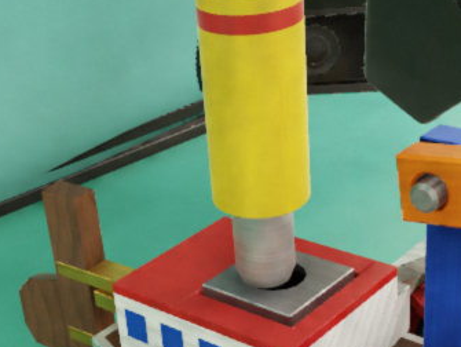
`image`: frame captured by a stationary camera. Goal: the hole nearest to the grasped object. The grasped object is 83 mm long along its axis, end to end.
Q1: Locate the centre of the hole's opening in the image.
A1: (275, 274)
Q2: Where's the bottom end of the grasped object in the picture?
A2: (266, 274)
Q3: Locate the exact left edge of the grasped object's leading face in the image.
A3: (239, 276)
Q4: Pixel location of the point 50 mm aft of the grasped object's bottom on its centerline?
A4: (253, 73)
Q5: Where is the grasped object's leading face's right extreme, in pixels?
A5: (293, 273)
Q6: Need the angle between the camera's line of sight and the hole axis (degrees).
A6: 61°
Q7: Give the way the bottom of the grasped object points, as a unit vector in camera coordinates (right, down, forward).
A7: [0.09, 0.87, 0.48]
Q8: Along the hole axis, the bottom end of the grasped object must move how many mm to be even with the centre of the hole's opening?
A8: 1.3 mm
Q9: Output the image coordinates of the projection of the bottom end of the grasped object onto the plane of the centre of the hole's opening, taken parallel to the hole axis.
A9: (266, 279)
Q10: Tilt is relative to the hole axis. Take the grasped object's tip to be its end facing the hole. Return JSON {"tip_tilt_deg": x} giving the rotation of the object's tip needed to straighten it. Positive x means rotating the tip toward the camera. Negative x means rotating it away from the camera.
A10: {"tip_tilt_deg": 3}
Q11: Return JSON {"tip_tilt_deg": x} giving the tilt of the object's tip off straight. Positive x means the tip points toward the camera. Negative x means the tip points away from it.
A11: {"tip_tilt_deg": -3}
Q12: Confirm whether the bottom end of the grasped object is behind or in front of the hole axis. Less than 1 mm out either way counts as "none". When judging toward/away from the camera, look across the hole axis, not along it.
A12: in front
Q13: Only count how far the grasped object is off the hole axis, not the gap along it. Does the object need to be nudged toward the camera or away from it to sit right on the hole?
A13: Away from it
